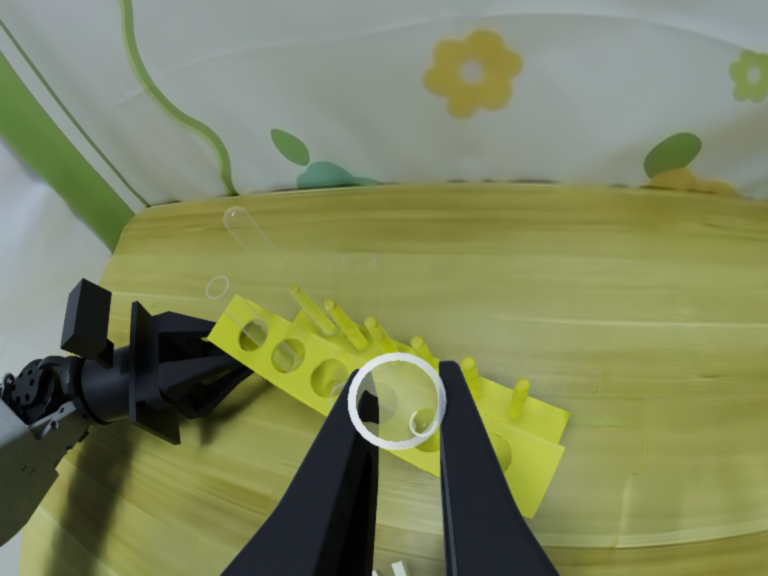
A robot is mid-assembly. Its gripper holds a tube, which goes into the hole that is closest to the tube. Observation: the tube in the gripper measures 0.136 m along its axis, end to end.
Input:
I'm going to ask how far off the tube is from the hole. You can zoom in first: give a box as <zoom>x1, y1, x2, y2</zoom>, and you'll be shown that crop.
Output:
<zoom>390, 380, 490, 480</zoom>
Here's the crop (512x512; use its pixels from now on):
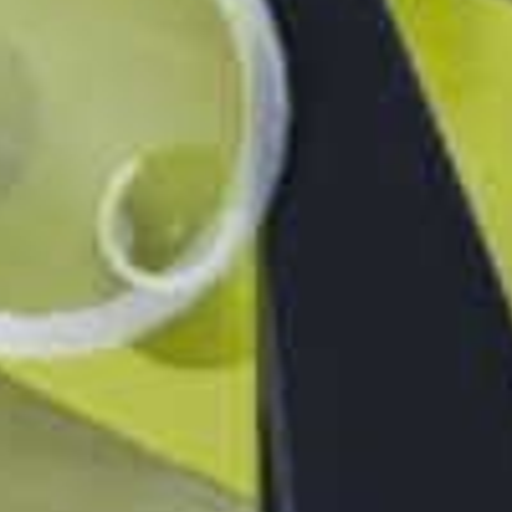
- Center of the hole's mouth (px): (206, 255)
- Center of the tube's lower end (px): (173, 216)
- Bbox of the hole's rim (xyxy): [90, 142, 323, 370]
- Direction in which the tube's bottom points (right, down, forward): [0.13, 0.35, 0.93]
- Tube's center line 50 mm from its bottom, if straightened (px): (64, 81)
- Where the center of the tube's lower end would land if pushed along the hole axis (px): (189, 236)
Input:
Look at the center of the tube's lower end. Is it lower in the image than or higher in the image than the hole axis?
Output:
Higher
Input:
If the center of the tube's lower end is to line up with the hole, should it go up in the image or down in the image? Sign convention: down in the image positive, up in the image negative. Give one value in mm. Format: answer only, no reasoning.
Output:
2.1
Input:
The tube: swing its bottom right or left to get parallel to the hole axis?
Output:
Right
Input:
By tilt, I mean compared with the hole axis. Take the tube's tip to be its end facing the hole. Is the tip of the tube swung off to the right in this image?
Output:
No.
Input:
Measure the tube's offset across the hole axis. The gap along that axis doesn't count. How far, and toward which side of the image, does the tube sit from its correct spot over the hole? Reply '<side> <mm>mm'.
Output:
left 1.6mm
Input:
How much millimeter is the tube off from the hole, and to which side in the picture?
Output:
1.6 mm to the left
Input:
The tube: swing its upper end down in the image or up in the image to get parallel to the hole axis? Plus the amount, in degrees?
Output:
Up, 10 deg
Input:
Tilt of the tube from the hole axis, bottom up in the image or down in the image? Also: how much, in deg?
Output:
Up, 10 deg
